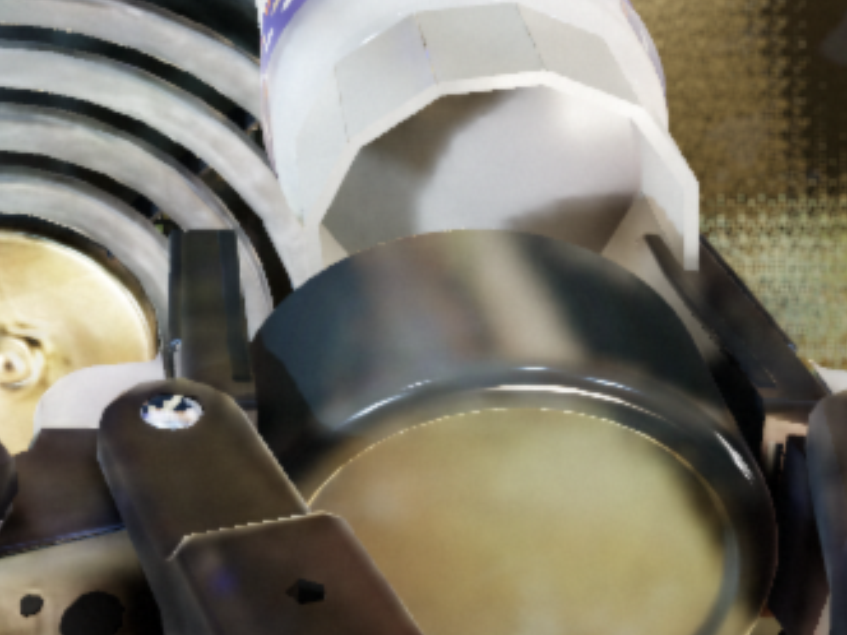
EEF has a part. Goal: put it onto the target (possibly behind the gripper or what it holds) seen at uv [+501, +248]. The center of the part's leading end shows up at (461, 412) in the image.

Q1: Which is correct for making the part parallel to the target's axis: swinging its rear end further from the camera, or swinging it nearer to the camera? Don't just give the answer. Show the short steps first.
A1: If it were straight, the part would be seen about 38° from end-on
It's seen about 42° from end-on
Its rear end leans 42 - 38 = 4° further from the camera, so its leading end points nearer to the camera
So: Nearer
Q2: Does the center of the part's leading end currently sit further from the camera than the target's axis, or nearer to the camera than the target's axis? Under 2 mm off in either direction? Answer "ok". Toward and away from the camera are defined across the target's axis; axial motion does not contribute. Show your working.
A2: Leading end at (461, 412), target at (501, 248)
Gap along the axis ≈ 10.9 mm
Pushed straight on, it lands at (445, 345)
Its miss has a component of 81.8 px further from the camera
Scale that way ≈ 8.33 px/mm
Offset = 81.8 / 8.33 = 9.8 mm
So: Further
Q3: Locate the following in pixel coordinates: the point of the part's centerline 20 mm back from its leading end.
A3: (502, 572)
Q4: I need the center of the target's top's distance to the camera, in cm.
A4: 15.9 cm
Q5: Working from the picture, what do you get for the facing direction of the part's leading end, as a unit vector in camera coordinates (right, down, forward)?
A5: [0.02, -0.47, 0.88]
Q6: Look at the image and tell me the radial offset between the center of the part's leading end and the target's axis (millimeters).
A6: 12.7 mm
